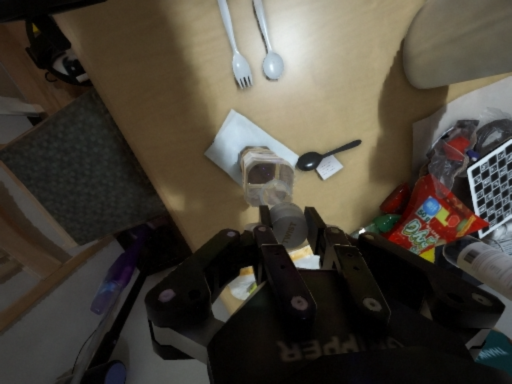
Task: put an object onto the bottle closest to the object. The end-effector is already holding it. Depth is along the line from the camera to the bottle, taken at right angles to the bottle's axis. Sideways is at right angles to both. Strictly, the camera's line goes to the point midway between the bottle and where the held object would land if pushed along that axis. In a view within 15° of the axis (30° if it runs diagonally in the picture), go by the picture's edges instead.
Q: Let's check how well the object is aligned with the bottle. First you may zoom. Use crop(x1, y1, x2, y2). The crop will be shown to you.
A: crop(230, 160, 330, 260)
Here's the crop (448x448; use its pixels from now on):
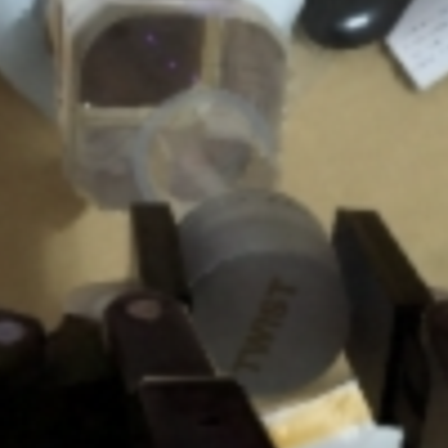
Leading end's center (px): (246,265)
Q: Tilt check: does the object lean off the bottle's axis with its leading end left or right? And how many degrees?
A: 5.7 degrees right
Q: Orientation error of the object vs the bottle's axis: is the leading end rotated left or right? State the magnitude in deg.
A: 5.7 degrees right
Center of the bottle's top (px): (221,189)
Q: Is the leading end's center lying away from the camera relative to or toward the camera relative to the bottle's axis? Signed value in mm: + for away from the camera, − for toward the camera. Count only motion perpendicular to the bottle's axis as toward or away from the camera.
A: +5.8
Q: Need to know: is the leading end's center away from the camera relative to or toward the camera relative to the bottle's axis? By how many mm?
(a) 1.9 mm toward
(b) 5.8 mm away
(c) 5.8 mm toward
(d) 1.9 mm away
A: b
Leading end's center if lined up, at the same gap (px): (247,234)
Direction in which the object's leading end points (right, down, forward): [-0.01, -0.36, 0.93]
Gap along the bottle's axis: 22.3 mm
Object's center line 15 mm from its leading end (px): (259,307)
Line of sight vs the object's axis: 30.0 degrees
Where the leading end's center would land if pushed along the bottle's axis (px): (221,218)
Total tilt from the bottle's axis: 5.8 degrees
